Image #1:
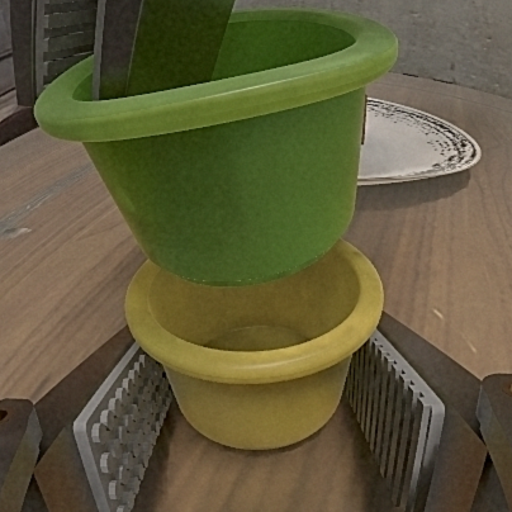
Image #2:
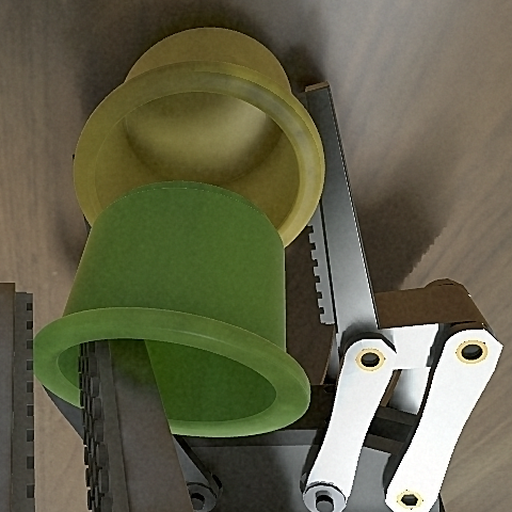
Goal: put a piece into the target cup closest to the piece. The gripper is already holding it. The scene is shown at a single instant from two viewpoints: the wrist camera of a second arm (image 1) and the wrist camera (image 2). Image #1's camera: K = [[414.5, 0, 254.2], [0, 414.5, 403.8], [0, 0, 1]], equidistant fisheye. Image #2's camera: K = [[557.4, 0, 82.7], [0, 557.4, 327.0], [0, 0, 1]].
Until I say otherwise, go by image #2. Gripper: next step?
Tilt the piece's rear end 13° closer to the camera, pivoting on its leading end. Shift the piece 1.9 mm closer to the camera. Then slide it straight in.
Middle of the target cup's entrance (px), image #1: [252, 275]
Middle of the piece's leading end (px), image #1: [245, 216]
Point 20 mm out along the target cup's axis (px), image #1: [247, 187]
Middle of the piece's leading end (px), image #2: [185, 240]
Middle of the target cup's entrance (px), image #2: [191, 190]
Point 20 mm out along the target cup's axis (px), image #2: [183, 250]
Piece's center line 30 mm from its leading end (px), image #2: [164, 370]
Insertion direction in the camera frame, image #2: [0.20, -0.75, 0.62]
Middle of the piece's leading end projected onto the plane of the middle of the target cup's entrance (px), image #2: [191, 197]
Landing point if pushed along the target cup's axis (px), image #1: [249, 280]
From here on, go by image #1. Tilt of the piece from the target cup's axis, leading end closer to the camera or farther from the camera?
Farther
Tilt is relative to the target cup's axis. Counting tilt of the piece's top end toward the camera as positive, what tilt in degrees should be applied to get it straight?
-12°
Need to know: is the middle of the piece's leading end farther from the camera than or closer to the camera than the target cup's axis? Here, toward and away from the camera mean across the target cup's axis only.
Closer
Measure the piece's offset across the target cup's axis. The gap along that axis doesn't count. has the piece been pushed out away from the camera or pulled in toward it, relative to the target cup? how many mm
pulled in toward the camera, 1.8 mm
